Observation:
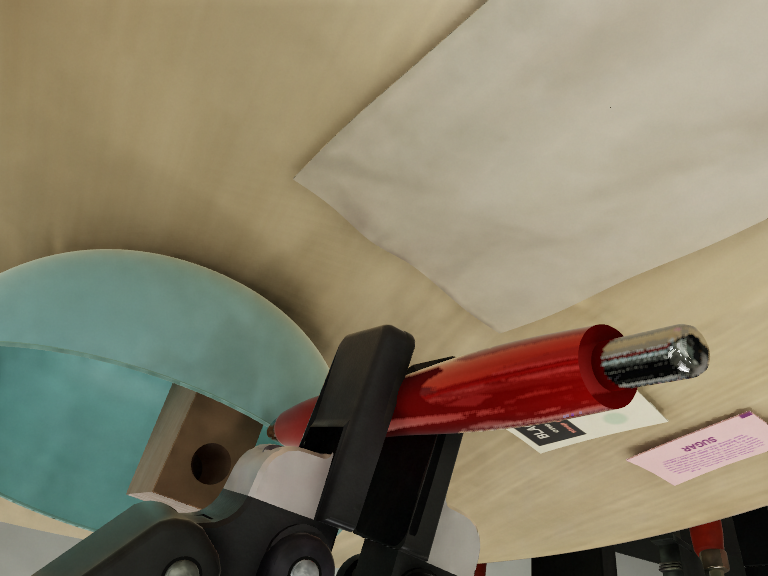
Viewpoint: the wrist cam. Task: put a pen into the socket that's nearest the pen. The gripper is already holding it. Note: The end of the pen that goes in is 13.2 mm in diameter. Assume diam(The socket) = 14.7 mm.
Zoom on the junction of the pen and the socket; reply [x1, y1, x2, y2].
[140, 340, 350, 550]
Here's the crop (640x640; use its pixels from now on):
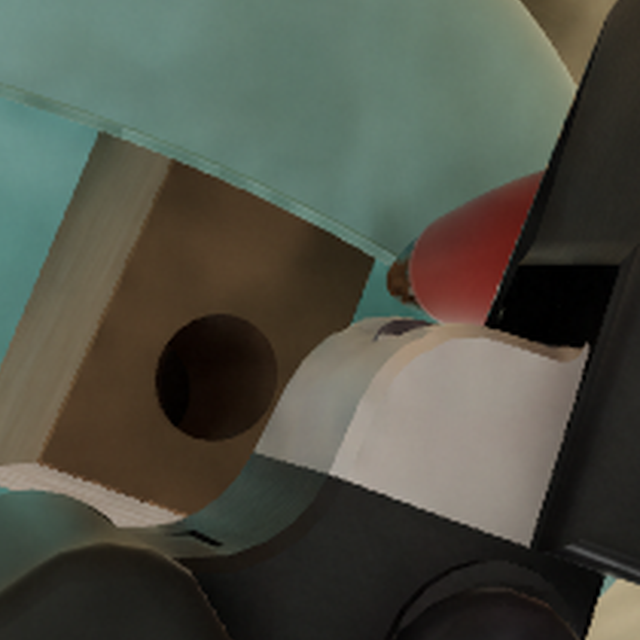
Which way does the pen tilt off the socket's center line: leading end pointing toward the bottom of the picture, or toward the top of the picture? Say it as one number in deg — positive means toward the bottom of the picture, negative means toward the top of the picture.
-1
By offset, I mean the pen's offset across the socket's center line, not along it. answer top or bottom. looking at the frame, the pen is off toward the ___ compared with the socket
top
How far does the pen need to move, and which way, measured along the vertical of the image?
5.4 mm toward the bottom
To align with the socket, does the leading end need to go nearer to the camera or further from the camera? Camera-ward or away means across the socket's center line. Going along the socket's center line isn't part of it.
nearer
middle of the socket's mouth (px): (217,376)
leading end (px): (405,280)
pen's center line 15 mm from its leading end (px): (462,269)
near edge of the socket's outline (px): (156,391)
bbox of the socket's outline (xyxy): [155, 314, 277, 440]
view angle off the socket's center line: 16°
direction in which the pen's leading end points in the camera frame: [-0.49, 0.26, 0.83]
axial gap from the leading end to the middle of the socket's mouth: 57.0 mm
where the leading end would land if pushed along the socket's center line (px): (236,326)
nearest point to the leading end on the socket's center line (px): (385,343)
